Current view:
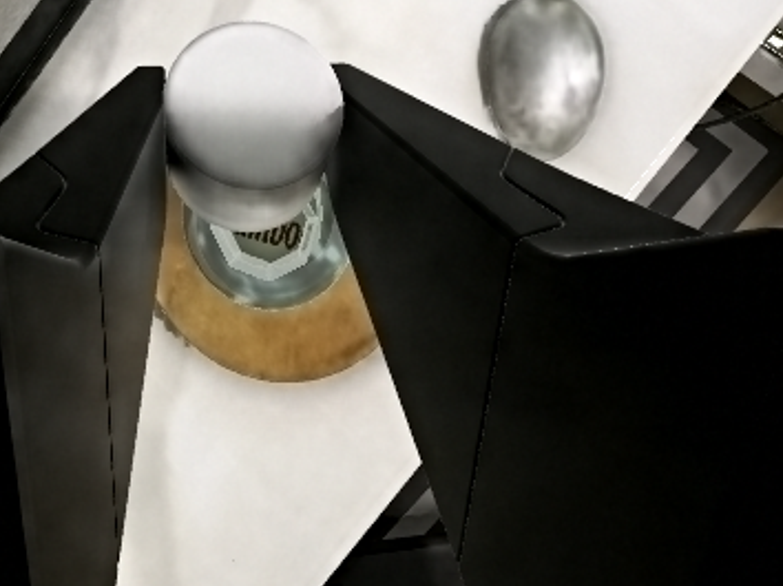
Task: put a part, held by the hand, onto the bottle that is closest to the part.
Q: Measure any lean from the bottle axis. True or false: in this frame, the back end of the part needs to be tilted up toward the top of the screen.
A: False
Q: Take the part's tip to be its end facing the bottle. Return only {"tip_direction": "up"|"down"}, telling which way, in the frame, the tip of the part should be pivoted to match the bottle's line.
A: {"tip_direction": "up"}
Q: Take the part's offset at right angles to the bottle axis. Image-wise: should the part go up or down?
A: Down
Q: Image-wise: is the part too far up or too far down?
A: Too far up
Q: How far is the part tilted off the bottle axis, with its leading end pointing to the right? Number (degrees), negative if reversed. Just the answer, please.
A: -7
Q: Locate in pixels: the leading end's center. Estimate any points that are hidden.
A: (243, 153)
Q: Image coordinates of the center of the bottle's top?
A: (263, 223)
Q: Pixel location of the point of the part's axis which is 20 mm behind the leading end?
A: (252, 100)
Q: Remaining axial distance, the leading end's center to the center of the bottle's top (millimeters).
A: Unclear when looking along the axis: probably 12 to 26 mm. A look from the side would settle it.
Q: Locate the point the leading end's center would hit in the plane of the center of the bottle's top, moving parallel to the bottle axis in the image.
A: (250, 159)
